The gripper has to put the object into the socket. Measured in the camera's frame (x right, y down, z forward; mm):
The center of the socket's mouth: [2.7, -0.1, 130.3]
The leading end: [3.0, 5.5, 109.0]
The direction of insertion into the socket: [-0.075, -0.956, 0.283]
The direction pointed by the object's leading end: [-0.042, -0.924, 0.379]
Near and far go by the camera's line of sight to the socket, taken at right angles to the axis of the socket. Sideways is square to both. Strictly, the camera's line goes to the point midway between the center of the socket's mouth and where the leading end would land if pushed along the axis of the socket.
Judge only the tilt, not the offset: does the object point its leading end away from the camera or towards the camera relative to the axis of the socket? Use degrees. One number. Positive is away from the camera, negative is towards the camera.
6

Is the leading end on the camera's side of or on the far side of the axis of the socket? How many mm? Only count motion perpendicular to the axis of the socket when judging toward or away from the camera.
18.9 mm to the camera's side

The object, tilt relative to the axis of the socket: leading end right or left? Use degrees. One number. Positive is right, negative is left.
2
